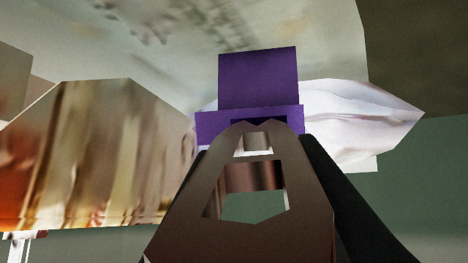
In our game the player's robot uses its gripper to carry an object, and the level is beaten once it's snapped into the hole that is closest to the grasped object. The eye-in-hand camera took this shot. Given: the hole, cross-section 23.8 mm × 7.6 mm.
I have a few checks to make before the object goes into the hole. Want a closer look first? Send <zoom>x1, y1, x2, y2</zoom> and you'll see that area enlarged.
<zoom>180, 80, 320, 220</zoom>
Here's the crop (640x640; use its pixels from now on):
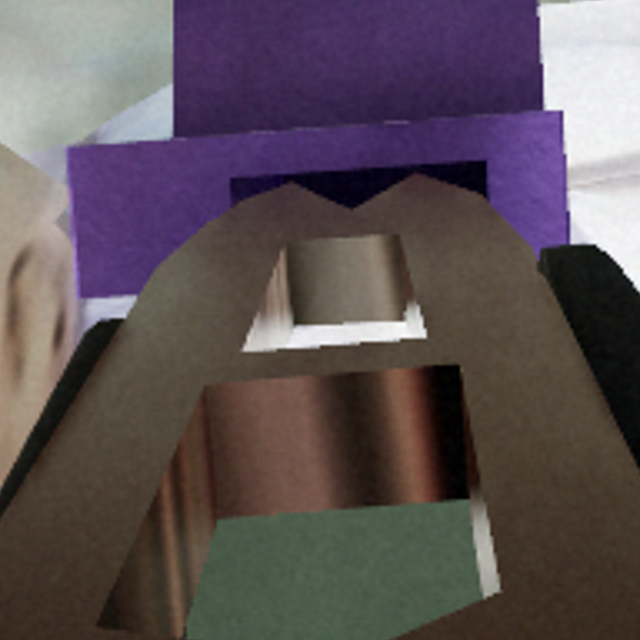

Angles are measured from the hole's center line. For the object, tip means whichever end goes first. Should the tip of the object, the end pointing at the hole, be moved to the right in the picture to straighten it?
Yes

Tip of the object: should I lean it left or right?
Right.

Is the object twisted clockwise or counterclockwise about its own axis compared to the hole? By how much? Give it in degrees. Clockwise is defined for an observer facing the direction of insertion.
0°

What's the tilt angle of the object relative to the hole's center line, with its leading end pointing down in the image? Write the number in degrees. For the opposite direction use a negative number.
-6

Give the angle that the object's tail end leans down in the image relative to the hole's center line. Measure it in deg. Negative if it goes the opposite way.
6

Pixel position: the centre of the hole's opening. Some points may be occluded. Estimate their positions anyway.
(358, 210)

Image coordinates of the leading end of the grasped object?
(354, 209)

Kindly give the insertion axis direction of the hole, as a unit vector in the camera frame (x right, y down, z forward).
[0.18, -0.06, 0.98]

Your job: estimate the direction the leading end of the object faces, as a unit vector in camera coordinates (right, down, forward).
[0.09, -0.16, 0.98]

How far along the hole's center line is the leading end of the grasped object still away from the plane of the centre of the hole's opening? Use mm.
Hard to tell when looking along the axis: about 0 to 9 mm. A side view would help.

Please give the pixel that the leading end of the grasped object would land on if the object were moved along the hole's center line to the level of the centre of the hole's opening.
(358, 207)

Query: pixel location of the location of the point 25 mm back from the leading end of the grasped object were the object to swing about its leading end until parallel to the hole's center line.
(318, 222)

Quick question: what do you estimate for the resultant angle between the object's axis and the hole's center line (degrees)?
8
